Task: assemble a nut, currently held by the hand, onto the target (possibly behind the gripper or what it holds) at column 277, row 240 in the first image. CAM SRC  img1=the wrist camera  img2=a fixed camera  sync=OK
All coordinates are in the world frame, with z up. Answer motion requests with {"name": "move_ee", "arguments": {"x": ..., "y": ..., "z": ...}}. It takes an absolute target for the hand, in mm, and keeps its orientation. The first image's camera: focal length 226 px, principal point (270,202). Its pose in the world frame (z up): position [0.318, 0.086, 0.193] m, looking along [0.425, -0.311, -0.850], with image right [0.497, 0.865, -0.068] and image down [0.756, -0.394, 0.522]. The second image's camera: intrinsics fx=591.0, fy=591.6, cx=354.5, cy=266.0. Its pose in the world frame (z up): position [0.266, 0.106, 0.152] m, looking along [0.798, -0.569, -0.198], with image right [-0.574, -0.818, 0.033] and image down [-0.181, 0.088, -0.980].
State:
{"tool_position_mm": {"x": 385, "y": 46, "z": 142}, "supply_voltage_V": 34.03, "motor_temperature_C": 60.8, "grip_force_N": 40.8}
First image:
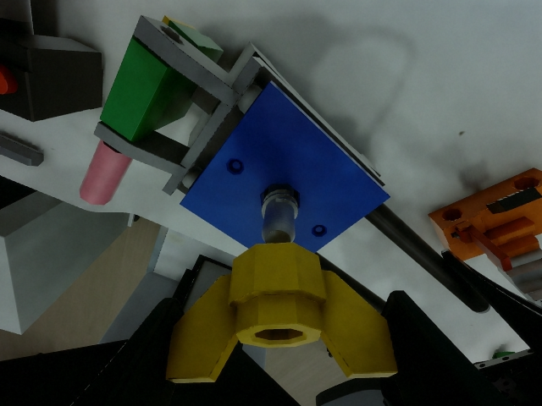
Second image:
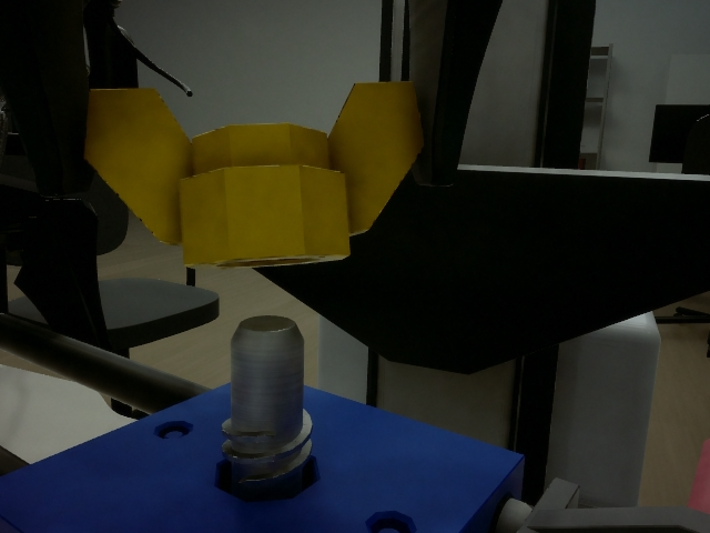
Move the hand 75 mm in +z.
{"name": "move_ee", "arguments": {"x": 385, "y": 46, "z": 217}}
